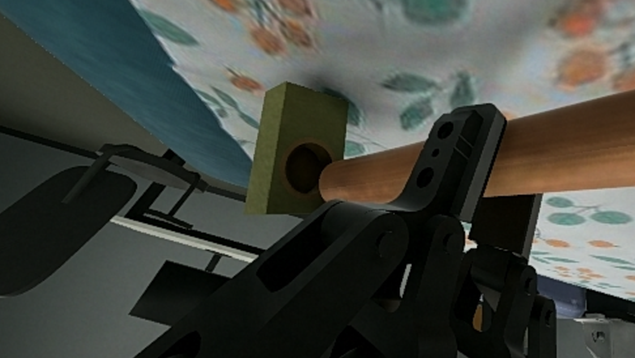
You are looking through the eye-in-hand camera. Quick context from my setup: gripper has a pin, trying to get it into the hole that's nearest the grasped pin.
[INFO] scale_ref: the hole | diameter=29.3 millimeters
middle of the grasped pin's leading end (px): (338, 183)
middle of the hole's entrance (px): (310, 168)
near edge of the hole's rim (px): (284, 170)
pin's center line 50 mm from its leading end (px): (393, 174)
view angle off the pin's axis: 30°
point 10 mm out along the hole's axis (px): (320, 166)
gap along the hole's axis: 9.4 mm
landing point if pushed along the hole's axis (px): (329, 184)
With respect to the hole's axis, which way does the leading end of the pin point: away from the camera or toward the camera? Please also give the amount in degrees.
away, 4°
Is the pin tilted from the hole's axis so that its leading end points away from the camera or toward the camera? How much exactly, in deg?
away, 4°
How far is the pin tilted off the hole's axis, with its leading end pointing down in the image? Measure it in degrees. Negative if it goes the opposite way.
2
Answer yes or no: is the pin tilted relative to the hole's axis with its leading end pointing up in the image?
no
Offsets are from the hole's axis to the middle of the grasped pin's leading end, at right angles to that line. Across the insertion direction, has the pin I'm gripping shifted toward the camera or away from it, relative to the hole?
It has shifted away from the camera.
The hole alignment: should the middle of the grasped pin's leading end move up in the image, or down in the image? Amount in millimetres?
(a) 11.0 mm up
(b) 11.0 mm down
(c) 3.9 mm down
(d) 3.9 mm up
a
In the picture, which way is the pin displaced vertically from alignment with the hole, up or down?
Down
